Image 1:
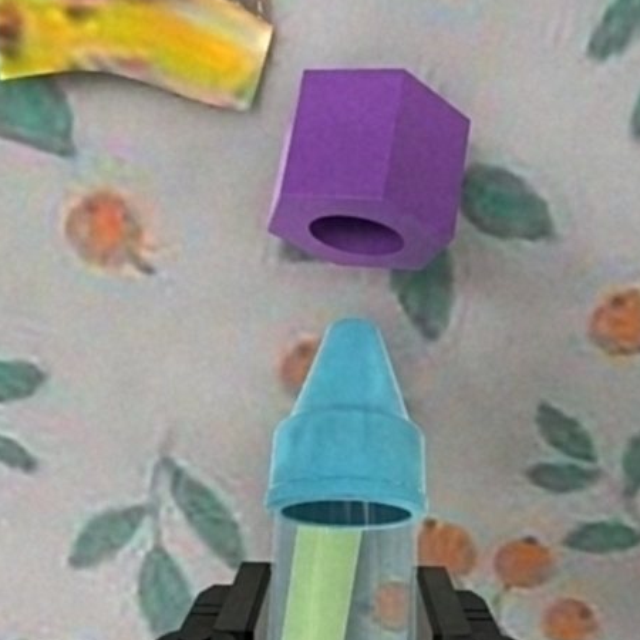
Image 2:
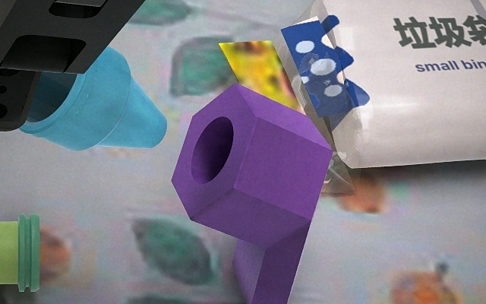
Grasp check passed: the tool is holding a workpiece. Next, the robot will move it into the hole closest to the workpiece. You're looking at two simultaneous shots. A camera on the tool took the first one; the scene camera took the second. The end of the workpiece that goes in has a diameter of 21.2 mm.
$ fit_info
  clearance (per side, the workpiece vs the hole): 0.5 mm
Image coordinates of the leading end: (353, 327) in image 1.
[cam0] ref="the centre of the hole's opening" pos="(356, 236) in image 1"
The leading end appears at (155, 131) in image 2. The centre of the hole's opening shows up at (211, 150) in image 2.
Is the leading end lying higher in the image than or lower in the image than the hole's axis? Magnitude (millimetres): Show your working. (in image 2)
Leading end at (155, 131), hole at (211, 150)
Gap along the axis ≈ 21.5 mm
Pushed straight in, it lands at (213, 156)
Its miss has a component of 5.1 px toward the bottom of the picture
Scale that way ≈ 3.23 px/mm
Offset = 5.1 / 3.23 = 1.6 mm
Final answer: 1.6 mm lower
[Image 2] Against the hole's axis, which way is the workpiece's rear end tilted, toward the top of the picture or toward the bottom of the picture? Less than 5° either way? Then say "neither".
neither
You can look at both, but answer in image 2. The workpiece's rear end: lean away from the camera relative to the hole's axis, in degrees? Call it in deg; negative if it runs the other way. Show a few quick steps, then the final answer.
If it were straight, the workpiece would be seen about 64° from end-on
It's seen about 52° from end-on
Its rear end leans 64 - 52 = 12° nearer to the camera, so its leading end points further from the camera
Final answer: -12
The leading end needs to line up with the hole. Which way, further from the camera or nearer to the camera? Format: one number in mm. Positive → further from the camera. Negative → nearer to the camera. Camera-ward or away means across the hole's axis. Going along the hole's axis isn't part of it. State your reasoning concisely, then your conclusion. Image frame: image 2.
Image 2: leading end at (155, 131), hole at (211, 150)
Image 1: leading end at (353, 327), hole at (356, 236)
Let g be the gap along the axis, d the offset away from image 2's camera, and s the offset downward in image 2
s ≈ 1.6 mm
In image 2 it looks 17.7 mm out along the axis: 0.87 g + 0.48 d = 17.7
In image 1 it looks 2.8 mm across the axis (right is positive): -0.76 d + 0.65 s = 2.8
Solving: g = 21.6 mm, d = -2.3 mm
Final answer: 2.3
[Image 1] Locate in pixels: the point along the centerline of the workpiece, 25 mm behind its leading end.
(349, 433)
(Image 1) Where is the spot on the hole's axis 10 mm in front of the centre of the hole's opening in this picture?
(349, 277)
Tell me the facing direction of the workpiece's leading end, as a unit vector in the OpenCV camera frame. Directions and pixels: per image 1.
[0.01, -0.93, 0.37]
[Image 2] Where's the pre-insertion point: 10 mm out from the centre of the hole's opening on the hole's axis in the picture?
(185, 138)
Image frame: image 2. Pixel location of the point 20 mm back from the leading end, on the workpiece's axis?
(106, 107)
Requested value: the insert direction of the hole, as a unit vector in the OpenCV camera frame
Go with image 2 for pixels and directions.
[0.79, 0.34, 0.51]
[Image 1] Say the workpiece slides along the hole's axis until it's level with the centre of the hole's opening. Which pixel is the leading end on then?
(368, 238)
